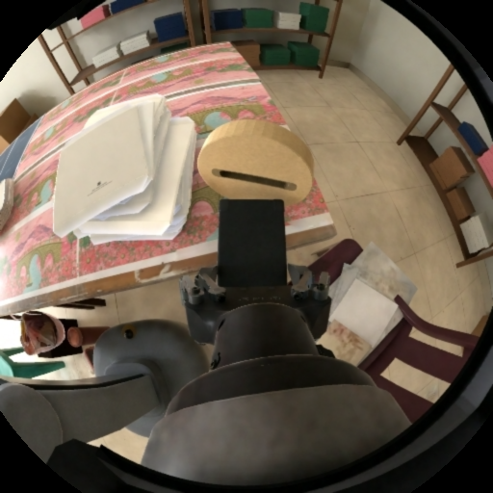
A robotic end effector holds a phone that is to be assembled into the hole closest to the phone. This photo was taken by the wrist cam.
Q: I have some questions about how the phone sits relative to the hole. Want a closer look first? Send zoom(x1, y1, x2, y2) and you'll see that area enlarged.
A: zoom(170, 130, 360, 320)
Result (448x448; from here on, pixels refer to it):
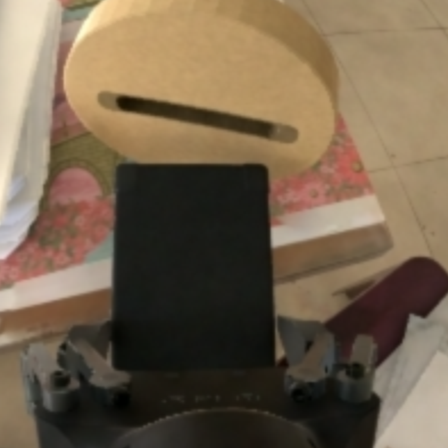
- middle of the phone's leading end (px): (191, 163)
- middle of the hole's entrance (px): (196, 115)
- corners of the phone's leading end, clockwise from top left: (116, 160), (266, 161), (263, 167), (117, 167)
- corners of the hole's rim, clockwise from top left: (114, 94), (280, 125), (276, 139), (117, 109)
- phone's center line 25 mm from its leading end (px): (192, 207)
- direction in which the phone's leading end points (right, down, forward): [-0.01, -0.98, 0.22]
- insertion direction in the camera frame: [0.22, -0.93, 0.28]
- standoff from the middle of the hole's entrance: 15.3 mm
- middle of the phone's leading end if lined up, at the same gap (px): (190, 140)
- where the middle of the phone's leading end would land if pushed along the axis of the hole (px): (197, 139)
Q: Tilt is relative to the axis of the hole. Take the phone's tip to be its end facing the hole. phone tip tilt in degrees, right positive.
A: -13
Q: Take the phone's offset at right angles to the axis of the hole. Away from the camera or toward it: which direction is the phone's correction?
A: Toward the camera.
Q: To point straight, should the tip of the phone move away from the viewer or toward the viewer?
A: away
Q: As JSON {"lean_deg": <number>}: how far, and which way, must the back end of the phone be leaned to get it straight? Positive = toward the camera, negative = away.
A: {"lean_deg": 3}
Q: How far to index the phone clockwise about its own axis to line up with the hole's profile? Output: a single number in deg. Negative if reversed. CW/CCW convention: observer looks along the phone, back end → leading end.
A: -1
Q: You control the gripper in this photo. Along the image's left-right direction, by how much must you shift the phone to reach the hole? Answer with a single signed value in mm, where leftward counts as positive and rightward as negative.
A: +3.5 mm
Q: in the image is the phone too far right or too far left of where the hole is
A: too far right
